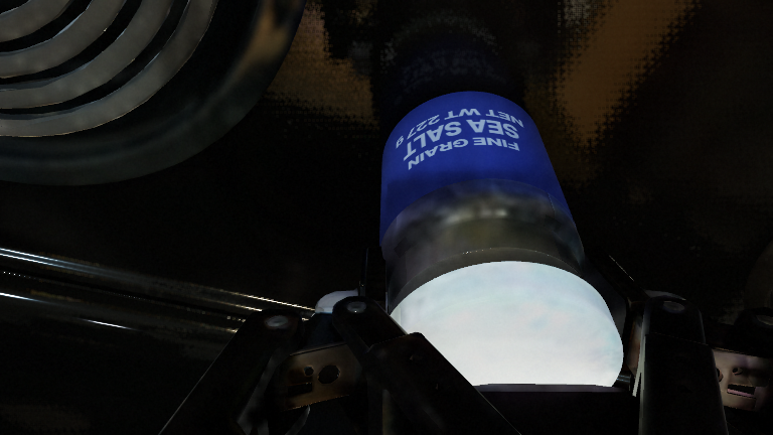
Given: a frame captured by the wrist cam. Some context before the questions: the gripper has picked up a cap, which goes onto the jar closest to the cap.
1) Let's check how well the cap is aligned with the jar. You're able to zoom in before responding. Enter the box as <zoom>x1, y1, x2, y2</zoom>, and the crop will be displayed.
<zoom>300, 65, 670, 435</zoom>
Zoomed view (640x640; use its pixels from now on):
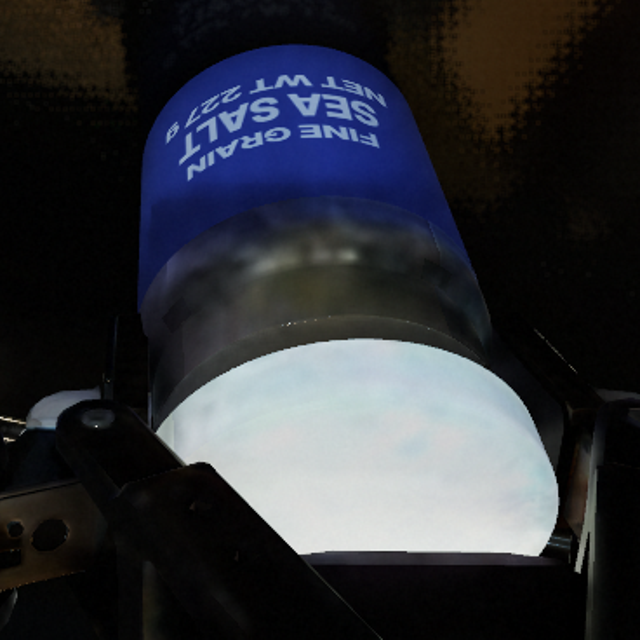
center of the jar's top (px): [325, 440]
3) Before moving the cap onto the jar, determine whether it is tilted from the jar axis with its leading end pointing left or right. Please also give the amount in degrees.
left, 1°
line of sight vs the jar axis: 54°
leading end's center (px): [334, 481]
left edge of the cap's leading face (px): [144, 511]
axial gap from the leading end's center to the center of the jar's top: 5 mm
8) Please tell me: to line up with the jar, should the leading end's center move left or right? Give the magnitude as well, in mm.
0 mm
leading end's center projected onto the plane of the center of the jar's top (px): [329, 456]
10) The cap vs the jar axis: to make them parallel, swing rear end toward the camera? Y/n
no
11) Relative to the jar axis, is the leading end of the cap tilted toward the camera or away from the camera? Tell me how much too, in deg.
away, 3°
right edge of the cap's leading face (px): [536, 448]
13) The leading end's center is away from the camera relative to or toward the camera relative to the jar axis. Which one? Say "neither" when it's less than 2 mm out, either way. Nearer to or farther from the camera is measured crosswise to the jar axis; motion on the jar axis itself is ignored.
away
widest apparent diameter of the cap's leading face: 401 px
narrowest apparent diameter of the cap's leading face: 247 px
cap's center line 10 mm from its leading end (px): [345, 532]
